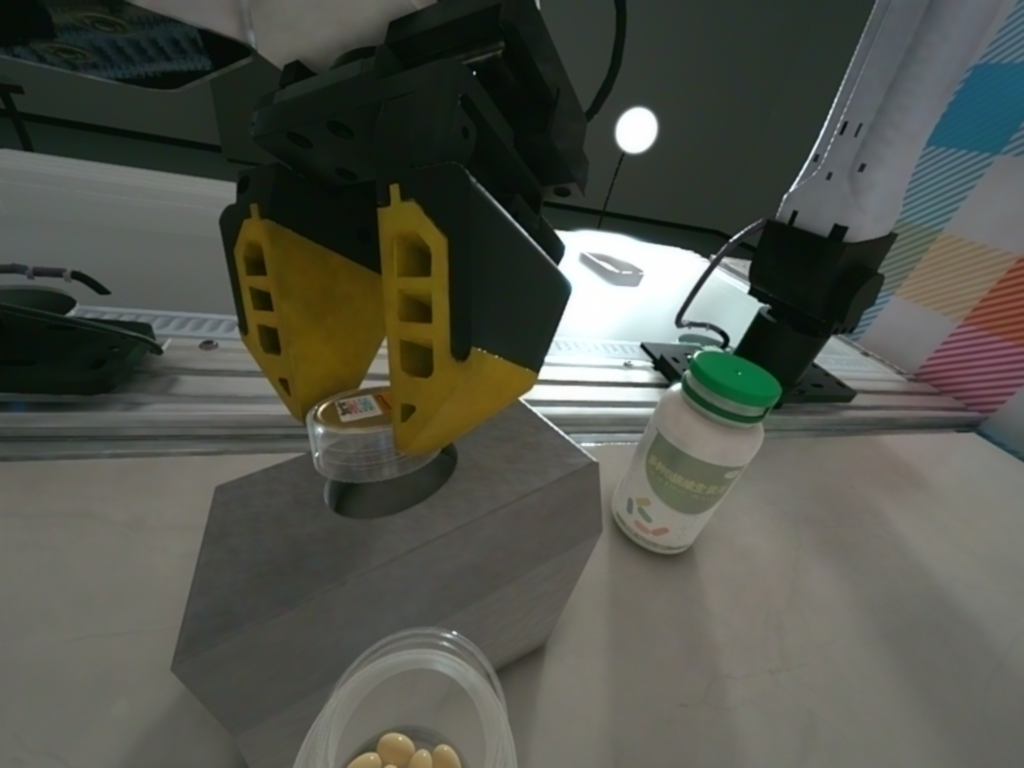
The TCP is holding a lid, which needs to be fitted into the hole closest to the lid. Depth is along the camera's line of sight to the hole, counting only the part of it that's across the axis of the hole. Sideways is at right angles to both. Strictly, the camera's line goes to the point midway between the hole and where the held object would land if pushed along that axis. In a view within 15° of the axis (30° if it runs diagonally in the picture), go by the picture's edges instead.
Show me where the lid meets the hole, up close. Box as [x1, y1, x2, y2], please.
[240, 330, 490, 580]
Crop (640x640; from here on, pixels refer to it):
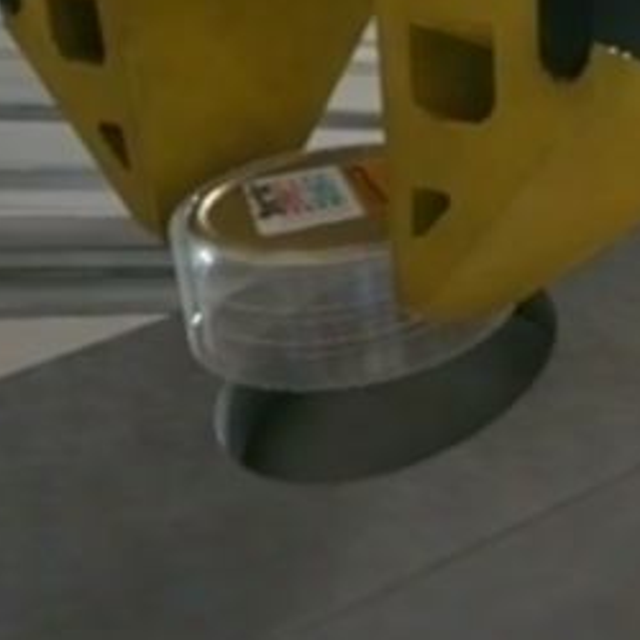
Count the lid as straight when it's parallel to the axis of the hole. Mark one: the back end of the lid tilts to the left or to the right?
right
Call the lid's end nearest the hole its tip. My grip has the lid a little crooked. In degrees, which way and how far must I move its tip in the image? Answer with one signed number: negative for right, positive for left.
-10°
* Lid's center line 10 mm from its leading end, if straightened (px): (337, 236)
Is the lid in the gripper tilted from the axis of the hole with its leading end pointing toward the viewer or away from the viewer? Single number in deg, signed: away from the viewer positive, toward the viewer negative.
-4
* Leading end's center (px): (361, 303)
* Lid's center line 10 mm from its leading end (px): (351, 230)
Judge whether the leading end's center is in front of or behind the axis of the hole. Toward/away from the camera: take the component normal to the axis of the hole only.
Behind
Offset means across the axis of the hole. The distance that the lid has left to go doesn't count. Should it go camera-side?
Yes.
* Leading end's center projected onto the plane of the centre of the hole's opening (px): (378, 350)
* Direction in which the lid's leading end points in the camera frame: [0.02, 0.94, 0.33]
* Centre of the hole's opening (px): (390, 355)
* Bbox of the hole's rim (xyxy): [215, 258, 556, 483]
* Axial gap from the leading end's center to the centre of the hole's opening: 0.74 cm
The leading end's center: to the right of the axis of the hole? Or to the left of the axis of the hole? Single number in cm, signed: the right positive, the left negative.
-0.12
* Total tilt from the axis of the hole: 11°
